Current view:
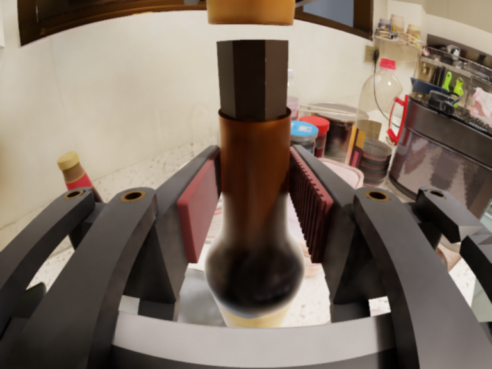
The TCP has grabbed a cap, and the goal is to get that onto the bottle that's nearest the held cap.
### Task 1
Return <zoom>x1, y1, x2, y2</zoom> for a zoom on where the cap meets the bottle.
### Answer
<zoom>180, 0, 340, 160</zoom>
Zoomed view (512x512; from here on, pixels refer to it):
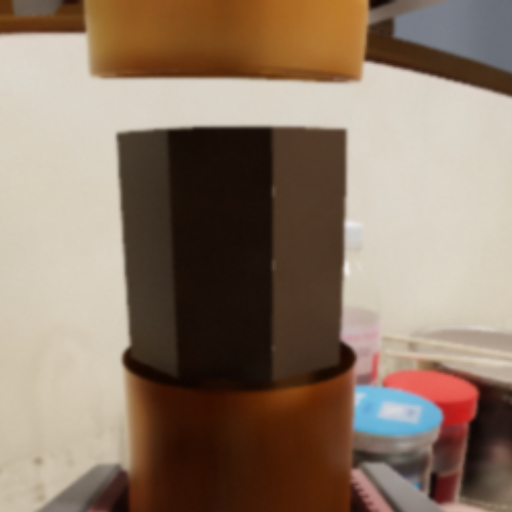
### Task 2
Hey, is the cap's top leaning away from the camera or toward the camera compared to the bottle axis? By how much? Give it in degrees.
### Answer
4° toward
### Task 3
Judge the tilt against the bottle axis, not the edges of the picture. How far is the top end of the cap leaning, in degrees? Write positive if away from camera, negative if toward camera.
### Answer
-4°
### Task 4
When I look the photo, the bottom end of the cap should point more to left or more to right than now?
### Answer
right
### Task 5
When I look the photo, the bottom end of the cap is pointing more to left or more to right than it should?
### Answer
left
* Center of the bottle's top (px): x=235, y=126
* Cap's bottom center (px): x=225, y=75
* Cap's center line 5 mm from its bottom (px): x=226, y=37
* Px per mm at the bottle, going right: 8.3
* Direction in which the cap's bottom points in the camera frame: [-0.01, 0.77, 0.64]
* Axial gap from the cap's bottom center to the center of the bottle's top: 6.9 mm
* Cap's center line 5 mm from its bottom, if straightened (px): x=224, y=38
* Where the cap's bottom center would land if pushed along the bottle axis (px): x=226, y=127
